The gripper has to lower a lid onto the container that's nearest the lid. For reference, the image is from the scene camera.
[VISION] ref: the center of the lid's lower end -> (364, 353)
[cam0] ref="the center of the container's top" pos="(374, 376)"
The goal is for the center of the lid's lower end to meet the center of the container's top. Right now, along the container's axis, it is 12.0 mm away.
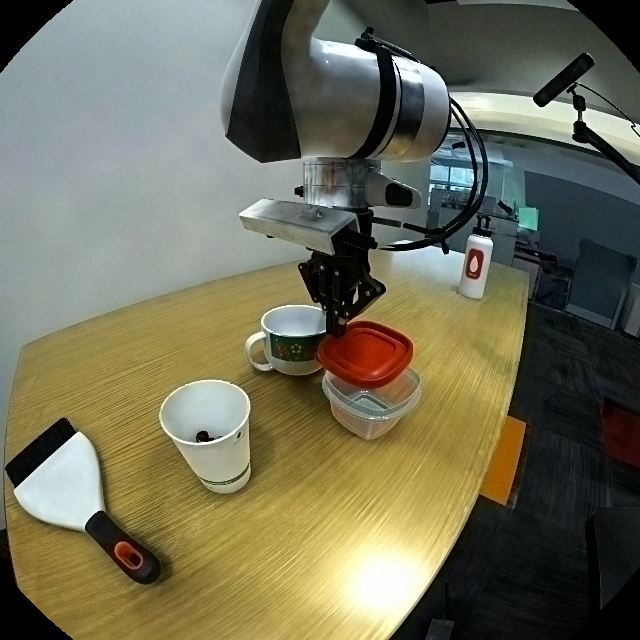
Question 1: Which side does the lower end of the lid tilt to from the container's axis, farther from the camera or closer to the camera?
Farther
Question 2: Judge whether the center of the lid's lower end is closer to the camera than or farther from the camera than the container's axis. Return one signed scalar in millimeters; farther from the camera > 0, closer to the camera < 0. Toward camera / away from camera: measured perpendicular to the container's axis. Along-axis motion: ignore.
30.3
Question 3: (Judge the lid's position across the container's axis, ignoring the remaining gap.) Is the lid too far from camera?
Yes
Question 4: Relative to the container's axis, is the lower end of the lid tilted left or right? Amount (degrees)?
Right, 4.2 degrees
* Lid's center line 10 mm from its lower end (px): (364, 348)
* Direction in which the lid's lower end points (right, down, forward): [0.07, 0.84, 0.55]
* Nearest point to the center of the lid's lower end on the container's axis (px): (375, 368)
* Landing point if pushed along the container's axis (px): (363, 361)
